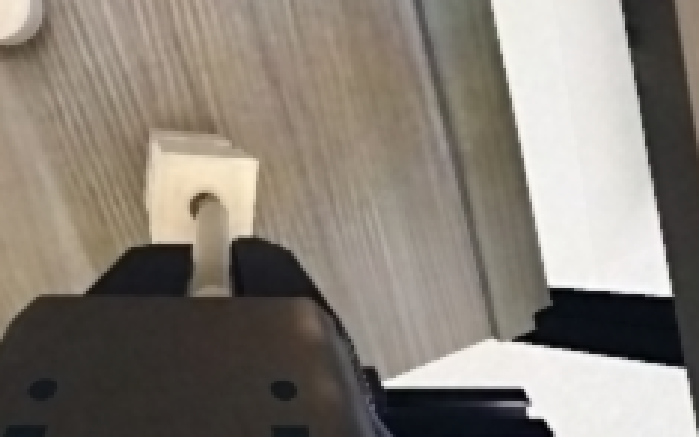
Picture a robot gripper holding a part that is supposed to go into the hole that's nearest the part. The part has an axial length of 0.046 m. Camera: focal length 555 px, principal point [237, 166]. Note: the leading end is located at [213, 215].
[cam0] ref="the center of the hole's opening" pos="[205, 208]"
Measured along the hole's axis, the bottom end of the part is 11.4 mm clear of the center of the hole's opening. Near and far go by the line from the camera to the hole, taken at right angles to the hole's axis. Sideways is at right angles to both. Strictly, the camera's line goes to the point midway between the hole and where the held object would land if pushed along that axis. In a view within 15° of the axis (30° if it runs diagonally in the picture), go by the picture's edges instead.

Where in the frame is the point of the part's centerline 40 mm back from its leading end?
[211, 289]
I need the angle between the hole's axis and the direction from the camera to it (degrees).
16°
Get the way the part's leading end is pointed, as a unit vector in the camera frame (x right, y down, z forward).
[-0.03, -0.29, 0.96]
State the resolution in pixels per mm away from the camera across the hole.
3.3
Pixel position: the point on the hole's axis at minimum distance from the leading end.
[211, 217]
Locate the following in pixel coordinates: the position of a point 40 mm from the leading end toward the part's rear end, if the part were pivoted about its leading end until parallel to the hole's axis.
[242, 263]
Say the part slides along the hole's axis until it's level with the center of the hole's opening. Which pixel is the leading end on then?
[207, 206]
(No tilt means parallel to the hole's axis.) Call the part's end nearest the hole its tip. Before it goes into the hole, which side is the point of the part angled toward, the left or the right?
It's angled toward the right.
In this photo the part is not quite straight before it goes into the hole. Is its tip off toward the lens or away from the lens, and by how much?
Toward the lens, 2°
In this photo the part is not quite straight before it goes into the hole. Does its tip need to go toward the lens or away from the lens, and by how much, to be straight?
Away from the lens, 2°
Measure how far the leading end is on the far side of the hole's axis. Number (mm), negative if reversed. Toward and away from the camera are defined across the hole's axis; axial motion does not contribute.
0
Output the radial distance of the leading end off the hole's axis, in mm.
1 mm
